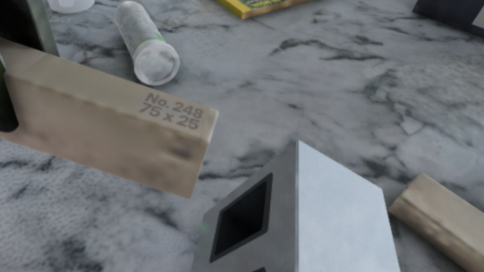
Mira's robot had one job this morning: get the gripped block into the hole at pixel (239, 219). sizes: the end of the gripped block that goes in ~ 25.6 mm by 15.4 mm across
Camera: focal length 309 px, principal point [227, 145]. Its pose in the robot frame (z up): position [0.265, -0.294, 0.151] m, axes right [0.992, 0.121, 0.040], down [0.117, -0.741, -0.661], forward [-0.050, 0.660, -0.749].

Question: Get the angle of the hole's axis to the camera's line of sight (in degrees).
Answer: 65.1°

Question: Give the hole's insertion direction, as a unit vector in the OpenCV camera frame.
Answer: [0.84, 0.45, 0.29]

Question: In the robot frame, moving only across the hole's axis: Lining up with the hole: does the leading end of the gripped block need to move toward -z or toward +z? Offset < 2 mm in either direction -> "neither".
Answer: -z

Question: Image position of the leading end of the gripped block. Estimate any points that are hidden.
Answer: [204, 156]

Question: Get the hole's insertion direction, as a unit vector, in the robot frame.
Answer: [0.87, -0.04, -0.48]

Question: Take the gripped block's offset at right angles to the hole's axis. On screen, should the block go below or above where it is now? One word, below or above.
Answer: below

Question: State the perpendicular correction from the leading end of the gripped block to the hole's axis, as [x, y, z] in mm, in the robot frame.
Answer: [-3.9, -10.2, -6.3]

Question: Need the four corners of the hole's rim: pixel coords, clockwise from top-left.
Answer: [222, 212], [266, 179], [262, 228], [214, 256]

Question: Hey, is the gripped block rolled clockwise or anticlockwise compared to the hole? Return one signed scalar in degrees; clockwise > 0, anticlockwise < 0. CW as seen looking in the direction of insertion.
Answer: -7.1

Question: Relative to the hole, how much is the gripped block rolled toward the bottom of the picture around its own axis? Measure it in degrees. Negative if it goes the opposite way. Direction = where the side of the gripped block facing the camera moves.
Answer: -7.1

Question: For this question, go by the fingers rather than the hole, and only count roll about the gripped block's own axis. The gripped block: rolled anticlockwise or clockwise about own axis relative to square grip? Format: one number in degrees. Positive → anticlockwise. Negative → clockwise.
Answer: 8.4

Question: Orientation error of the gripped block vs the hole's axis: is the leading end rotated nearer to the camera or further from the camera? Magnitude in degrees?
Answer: nearer, 14.2°

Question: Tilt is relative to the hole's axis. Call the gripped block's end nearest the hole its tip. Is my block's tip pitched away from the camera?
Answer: No.

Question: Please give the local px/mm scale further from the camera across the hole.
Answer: 1.4

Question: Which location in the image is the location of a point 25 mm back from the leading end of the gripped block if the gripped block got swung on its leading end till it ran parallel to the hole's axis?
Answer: [126, 116]

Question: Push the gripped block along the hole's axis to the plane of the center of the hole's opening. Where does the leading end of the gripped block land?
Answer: [256, 182]

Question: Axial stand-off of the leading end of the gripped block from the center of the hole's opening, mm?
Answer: 19 mm

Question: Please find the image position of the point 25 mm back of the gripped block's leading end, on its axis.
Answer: [123, 130]

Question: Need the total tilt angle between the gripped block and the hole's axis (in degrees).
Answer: 16.5°
